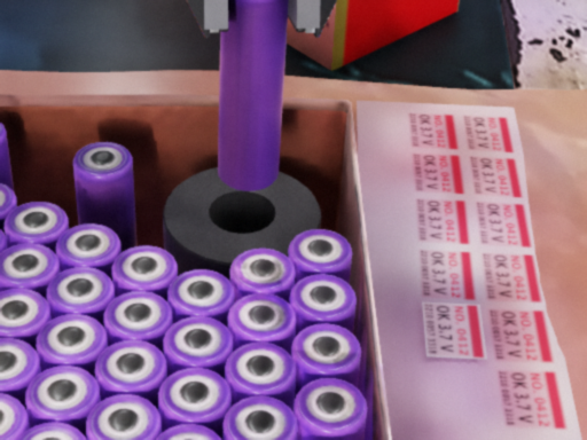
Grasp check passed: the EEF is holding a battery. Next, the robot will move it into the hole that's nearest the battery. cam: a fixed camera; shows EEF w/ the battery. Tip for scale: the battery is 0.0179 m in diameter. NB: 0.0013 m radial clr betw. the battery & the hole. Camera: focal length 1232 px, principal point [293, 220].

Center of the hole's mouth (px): [242, 211]
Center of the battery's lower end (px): [248, 174]
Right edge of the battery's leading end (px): [278, 175]
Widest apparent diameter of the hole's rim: 67 px
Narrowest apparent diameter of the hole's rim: 42 px
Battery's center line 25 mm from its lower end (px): [250, 104]
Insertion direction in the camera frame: [-0.04, 0.77, 0.64]
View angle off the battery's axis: 53°
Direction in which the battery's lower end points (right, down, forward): [-0.06, 0.78, 0.63]
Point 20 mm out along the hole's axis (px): [243, 160]
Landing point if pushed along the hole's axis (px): [247, 221]
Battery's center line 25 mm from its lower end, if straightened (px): [249, 104]
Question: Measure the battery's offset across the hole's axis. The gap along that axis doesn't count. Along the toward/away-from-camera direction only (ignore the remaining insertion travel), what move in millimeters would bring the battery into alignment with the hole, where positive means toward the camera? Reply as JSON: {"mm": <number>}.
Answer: {"mm": -4}
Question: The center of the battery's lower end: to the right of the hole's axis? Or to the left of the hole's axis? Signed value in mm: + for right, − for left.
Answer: 2
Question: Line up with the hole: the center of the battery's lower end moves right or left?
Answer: Left
